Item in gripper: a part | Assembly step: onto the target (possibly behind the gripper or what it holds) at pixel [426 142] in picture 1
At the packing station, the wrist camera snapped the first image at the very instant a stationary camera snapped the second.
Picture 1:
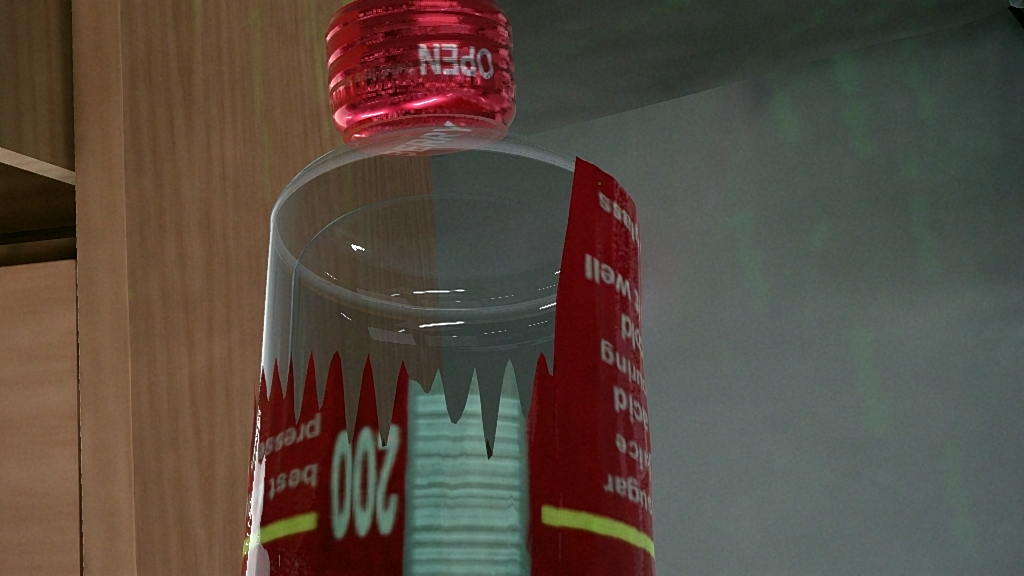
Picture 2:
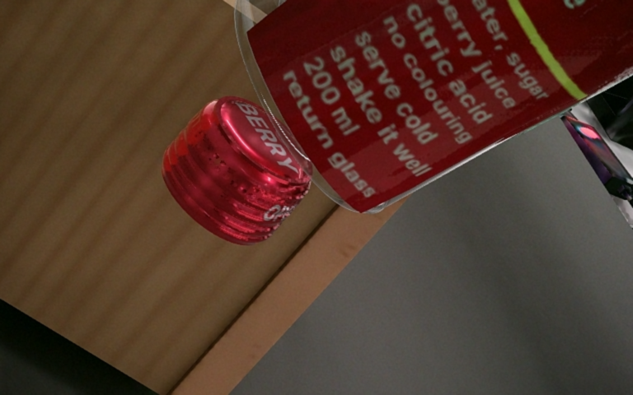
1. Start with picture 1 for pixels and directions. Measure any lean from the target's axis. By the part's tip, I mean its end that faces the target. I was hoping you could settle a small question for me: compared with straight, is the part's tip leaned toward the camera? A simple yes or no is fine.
No
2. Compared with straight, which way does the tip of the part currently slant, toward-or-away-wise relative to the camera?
Away from the camera
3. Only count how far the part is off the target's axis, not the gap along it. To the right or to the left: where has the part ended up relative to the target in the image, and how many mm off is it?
To the right, 3.7 mm
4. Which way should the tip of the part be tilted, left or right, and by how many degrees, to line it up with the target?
Left, 4 degrees
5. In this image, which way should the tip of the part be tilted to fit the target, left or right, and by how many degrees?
Left, 4 degrees
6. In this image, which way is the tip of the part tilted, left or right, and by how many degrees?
Right, 4 degrees
